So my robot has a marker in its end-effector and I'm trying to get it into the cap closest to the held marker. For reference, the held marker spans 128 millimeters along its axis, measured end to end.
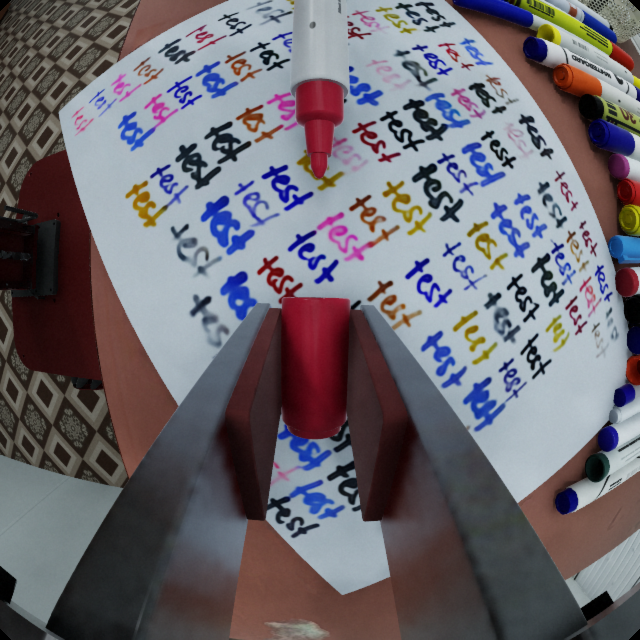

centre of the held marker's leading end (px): (319, 179)
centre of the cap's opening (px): (316, 297)
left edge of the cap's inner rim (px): (286, 297)
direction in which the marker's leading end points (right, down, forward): [-0.01, 0.98, 0.22]
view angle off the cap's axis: 89°
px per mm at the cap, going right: 4.2
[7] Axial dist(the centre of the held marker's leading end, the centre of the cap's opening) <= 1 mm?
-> no
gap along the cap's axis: 0.0312 m
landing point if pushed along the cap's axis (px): (316, 297)
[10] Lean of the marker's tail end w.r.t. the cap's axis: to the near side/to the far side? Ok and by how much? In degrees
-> near side, 8°
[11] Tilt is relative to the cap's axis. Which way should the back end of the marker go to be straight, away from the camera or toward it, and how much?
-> Away from the camera, 8 degrees.
